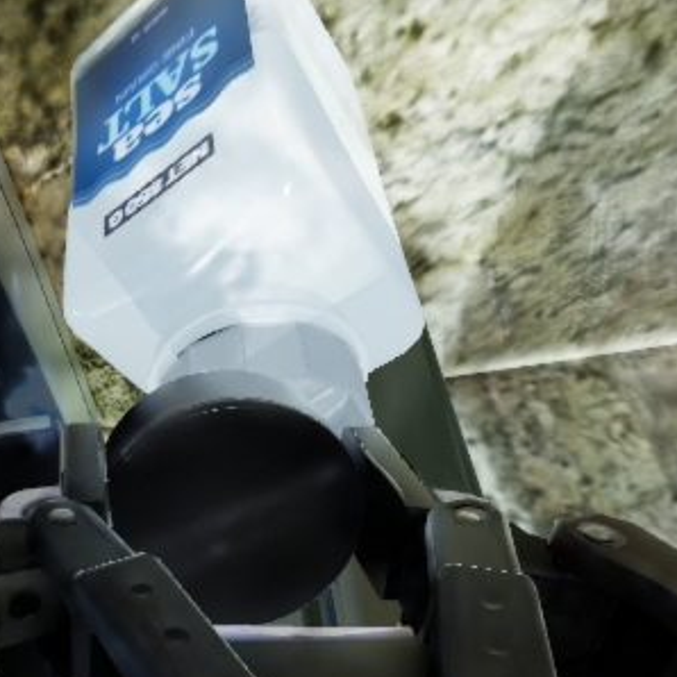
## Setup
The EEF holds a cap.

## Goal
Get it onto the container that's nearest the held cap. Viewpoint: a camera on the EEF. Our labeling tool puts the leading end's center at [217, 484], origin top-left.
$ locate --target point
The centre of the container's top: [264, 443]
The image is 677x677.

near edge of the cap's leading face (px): [192, 372]
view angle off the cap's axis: 31°
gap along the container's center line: 13 mm
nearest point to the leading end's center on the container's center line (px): [271, 489]
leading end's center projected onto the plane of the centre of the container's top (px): [212, 438]
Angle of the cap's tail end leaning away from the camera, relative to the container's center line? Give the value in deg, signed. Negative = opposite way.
-27
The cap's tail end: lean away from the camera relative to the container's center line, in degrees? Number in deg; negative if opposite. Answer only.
-27
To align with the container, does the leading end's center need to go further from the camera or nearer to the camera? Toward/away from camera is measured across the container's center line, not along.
further
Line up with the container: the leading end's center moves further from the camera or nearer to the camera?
further
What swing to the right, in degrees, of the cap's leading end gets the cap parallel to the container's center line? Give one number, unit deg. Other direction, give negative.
7
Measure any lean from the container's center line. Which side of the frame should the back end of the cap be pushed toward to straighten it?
Left
